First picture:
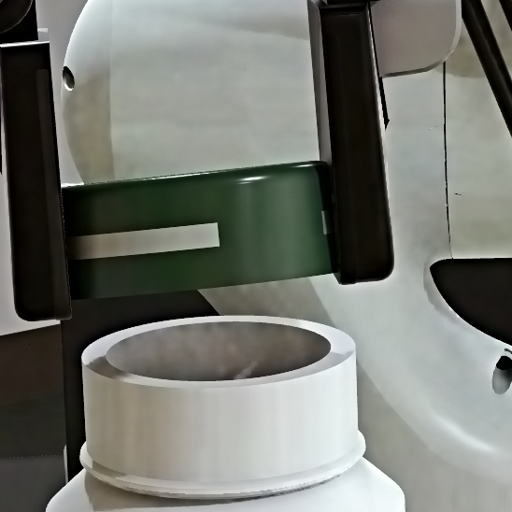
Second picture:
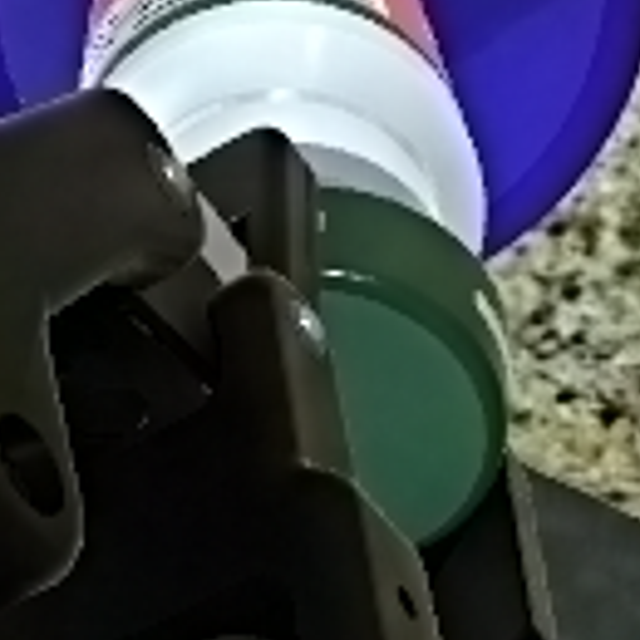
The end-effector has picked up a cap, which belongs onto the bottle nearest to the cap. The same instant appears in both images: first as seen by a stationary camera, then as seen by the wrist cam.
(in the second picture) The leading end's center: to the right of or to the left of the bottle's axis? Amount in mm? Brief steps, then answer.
Leading end at (326, 342), bottle at (285, 303)
Gap along the axis ≈ 10.3 mm
Pushed straight on, it lands at (320, 300)
Its miss has a component of 35.2 px to the right
Scale that way ≈ 9.16 px/mm
Offset = 35.2 / 9.16 = 3.8 mm
So: Right, 3.8 mm
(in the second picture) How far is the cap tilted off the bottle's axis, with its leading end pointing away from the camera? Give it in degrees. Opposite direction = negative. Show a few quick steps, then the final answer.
If it were straight, the cap would be seen about 27° from end-on
It's seen about 36° from end-on
Its rear end leans 36 - 27 = 9° further from the camera, so its leading end points nearer to the camera
So: -9
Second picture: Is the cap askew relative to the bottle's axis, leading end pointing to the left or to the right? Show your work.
Leading end at (326, 342)
10 mm back along its center line: (317, 400)
If it were straight, that would be at (333, 387)
The difference has a component of 17.8 px to the left
At about 9.99 px/mm, that's 17.8 / 9.99 = 1.8 mm
Its rear end leans asin(1.8 / 10) = 10° that way, so its leading end points to the right
So: Right
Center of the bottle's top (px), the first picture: (218, 350)
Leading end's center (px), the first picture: (203, 284)
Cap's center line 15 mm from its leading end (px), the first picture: (192, 174)
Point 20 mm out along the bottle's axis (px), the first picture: (212, 208)
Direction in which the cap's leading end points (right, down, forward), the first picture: [0.10, 0.99, 0.08]
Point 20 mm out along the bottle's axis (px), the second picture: (295, 389)
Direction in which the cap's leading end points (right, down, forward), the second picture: [0.09, -0.54, 0.84]
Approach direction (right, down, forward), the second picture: [-0.08, -0.40, 0.91]
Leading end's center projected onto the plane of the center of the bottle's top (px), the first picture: (206, 357)
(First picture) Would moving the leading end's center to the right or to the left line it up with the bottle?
Right
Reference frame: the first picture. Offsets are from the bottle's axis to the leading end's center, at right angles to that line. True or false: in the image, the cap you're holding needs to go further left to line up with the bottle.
False
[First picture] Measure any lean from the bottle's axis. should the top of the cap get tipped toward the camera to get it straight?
yes
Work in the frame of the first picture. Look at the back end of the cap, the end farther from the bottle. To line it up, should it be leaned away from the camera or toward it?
Toward it
